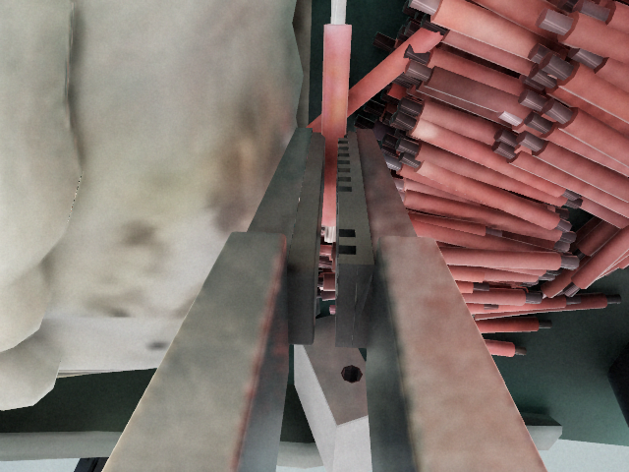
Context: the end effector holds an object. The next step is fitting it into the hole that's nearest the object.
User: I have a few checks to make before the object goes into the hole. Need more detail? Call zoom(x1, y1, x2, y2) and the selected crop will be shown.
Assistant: zoom(170, 50, 530, 410)
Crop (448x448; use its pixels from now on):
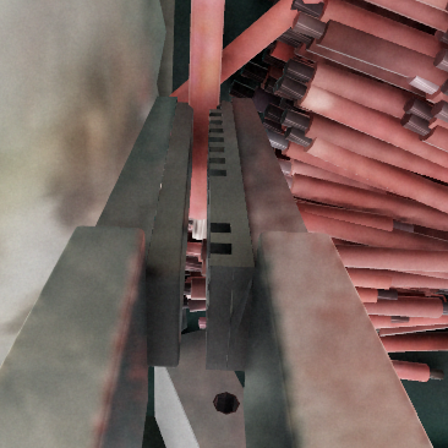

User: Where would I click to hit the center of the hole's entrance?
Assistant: (226, 403)

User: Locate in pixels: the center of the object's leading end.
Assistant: (199, 237)

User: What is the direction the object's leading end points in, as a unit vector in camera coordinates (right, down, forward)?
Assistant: [-0.01, 0.87, 0.49]

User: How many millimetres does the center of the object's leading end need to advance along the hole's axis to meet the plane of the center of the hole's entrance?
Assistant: 53.5 mm

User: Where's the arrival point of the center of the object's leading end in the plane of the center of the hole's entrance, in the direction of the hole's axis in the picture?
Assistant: (190, 406)

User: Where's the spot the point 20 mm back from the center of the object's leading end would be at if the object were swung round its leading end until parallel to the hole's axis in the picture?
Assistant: (204, 144)

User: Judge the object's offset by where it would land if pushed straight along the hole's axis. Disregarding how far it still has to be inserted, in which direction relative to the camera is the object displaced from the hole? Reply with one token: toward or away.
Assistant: toward

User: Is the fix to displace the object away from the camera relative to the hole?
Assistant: Yes

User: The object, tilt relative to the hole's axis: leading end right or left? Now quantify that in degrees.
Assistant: 1° right

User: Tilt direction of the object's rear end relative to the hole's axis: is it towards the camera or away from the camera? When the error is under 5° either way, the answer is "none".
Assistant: Away

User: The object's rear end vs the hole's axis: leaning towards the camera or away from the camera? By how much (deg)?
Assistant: 7° away
